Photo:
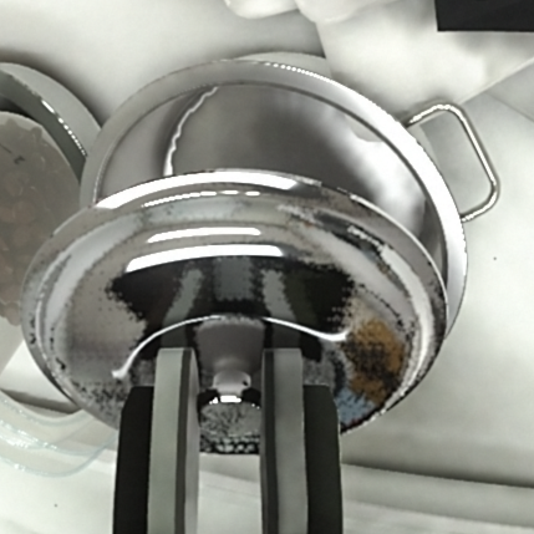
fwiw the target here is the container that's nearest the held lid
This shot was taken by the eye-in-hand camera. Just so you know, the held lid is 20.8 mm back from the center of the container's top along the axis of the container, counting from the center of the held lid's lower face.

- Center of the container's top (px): x=256, y=264
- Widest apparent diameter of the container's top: 404 px
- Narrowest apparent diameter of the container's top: 327 px
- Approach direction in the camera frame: [0.35, -0.62, 0.70]
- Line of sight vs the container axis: 38.5°
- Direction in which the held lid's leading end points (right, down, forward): [0.03, -0.76, 0.65]
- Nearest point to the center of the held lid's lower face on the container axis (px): x=227, y=317
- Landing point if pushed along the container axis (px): x=259, y=294

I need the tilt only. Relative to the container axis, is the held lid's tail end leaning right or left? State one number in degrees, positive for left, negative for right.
-20.3

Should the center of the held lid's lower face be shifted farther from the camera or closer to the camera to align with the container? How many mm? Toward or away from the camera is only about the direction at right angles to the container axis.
8.1 mm closer

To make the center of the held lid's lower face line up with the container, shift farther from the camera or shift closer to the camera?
Closer

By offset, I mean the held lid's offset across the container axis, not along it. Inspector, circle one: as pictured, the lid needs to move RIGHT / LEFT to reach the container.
Left

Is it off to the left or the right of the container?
right

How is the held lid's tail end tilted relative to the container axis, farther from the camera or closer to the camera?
Farther

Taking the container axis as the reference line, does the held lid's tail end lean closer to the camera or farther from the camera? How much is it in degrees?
1.7° farther
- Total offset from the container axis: 9.1 mm
